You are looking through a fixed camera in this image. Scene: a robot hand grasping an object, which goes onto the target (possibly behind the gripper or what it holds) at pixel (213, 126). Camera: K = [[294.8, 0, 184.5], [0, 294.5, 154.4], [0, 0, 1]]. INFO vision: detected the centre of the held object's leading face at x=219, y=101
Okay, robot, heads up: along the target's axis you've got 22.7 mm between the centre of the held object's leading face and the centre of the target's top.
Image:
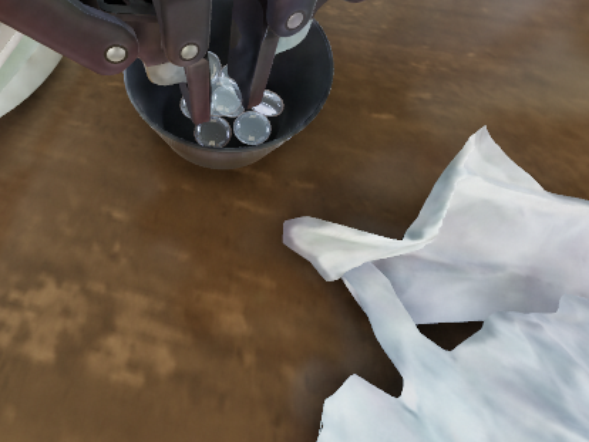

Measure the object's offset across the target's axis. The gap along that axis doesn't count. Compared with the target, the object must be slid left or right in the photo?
Left

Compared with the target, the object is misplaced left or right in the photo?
Right

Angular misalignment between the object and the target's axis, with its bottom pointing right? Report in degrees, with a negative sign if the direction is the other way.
3

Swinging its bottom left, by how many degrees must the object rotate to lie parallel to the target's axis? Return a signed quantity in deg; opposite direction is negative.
3

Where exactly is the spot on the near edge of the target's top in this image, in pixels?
x=212, y=136

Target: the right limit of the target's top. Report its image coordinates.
x=224, y=127

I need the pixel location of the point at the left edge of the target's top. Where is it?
x=201, y=125

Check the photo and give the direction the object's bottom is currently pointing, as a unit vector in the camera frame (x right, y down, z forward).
[0.10, 0.50, 0.86]

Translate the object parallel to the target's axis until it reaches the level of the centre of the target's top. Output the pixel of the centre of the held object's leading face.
x=217, y=128

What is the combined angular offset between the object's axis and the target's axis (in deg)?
5
